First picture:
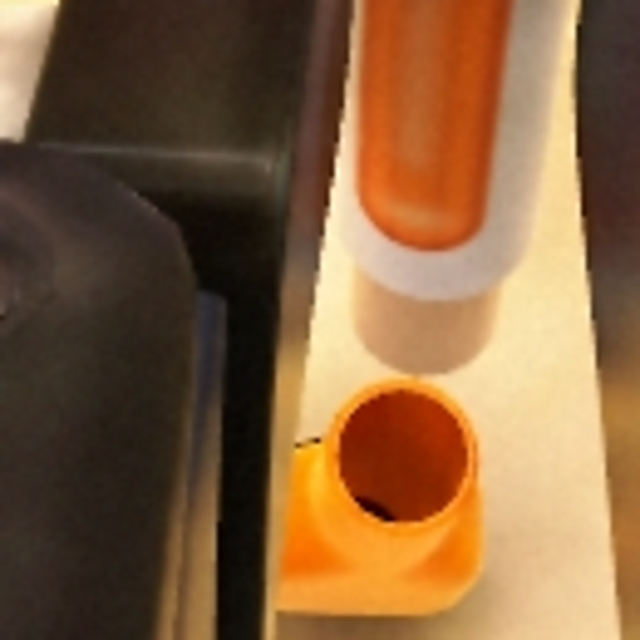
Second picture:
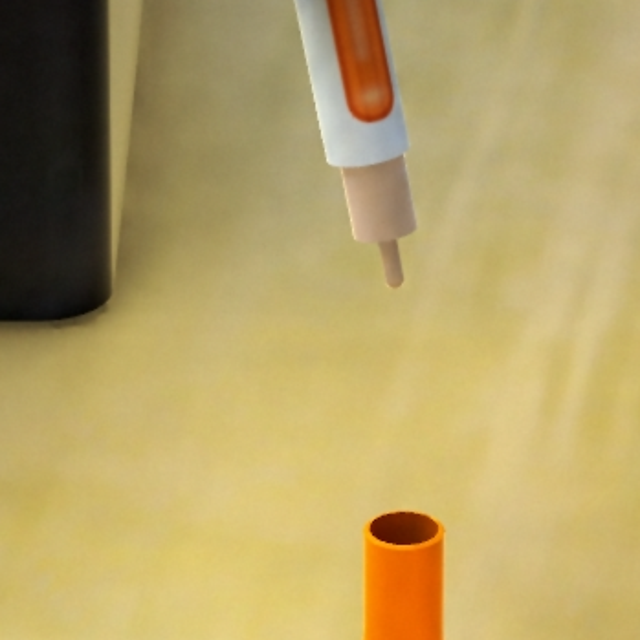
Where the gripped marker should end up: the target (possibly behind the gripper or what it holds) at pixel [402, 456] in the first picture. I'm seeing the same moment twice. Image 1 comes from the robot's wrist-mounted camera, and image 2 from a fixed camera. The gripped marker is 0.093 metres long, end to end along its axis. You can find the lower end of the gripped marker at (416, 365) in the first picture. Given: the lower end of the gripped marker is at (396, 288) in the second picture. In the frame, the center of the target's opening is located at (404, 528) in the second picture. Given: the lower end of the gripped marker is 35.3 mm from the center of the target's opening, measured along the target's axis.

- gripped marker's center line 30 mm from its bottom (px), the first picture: (452, 89)
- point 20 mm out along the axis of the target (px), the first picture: (435, 398)
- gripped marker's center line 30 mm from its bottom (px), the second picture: (353, 56)
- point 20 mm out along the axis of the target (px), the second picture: (405, 388)
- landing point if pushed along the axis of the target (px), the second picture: (394, 539)
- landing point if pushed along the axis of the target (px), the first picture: (361, 474)

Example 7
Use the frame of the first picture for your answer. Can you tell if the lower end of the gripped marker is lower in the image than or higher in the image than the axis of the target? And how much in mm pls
lower, 1.2 mm

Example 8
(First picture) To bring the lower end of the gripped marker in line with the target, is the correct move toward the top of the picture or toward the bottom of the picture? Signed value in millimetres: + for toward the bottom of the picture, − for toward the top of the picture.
-1.2

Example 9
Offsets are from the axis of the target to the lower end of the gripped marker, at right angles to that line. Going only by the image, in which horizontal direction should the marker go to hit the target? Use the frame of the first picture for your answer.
Rightward

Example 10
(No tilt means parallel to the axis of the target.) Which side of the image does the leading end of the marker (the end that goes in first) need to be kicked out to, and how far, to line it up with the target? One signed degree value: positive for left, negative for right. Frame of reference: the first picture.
2.6°

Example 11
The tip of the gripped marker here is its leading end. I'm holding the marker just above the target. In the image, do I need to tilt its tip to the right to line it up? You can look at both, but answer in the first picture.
No

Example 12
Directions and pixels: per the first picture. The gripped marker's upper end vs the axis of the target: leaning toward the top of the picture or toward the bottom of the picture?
up

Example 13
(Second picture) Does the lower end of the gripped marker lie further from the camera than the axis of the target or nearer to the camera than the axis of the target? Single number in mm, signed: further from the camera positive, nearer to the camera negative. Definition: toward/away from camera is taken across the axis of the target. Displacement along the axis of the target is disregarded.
-2.8

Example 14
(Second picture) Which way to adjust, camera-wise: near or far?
Far.
